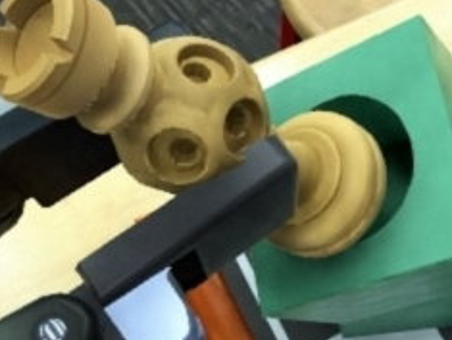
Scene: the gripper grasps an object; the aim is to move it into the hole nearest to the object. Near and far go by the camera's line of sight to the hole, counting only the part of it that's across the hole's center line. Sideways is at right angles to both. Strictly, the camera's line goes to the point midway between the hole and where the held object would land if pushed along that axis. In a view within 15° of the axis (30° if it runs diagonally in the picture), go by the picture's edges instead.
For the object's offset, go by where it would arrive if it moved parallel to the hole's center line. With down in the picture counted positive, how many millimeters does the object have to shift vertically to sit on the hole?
-5.3 mm

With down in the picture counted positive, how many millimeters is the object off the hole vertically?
5.3 mm

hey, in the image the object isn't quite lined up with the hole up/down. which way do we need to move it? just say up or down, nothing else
up

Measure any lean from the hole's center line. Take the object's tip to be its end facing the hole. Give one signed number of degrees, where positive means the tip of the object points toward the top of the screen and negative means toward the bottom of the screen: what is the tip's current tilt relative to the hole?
-2

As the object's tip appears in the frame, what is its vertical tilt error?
Tip tilted down

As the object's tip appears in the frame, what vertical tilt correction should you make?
Tip tilted up

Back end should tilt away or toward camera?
toward
